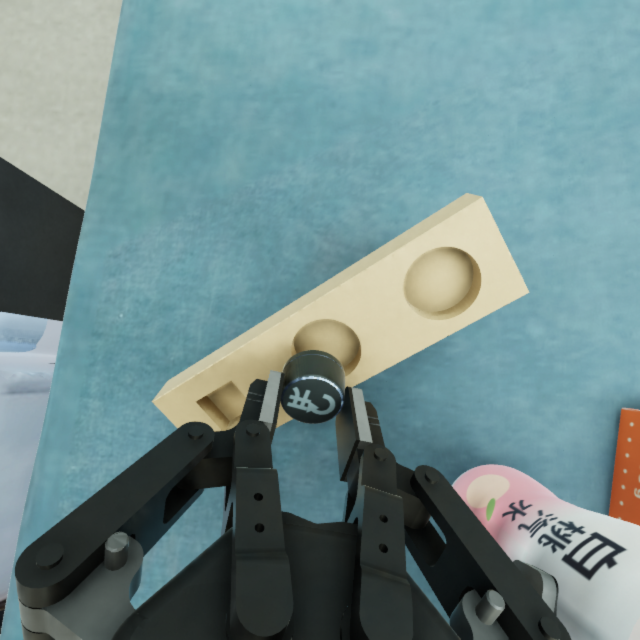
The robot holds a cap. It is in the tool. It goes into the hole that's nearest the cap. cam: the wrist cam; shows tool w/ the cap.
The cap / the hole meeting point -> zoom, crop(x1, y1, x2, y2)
crop(250, 270, 420, 440)
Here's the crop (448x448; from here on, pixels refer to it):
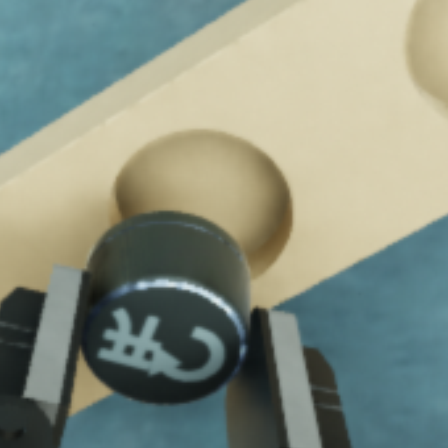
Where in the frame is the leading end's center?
x=167, y=277
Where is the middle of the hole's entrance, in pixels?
x=200, y=214
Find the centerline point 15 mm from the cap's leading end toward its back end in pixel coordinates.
x=165, y=331
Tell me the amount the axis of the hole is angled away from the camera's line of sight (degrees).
27.4°
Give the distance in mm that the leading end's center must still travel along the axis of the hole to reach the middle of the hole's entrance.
14 mm
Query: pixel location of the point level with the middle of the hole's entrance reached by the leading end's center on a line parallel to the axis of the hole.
x=171, y=240
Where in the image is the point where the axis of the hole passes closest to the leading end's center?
x=198, y=250
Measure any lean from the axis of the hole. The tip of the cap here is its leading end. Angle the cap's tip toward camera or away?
away
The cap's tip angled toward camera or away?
toward
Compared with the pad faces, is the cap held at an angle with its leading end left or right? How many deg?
0.0°
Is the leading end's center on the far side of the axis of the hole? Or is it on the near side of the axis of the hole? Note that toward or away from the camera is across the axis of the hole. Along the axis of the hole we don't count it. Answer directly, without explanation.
far side
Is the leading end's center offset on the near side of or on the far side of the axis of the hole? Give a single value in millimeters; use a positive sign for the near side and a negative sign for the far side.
-6
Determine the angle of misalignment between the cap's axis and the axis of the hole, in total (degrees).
7.6°
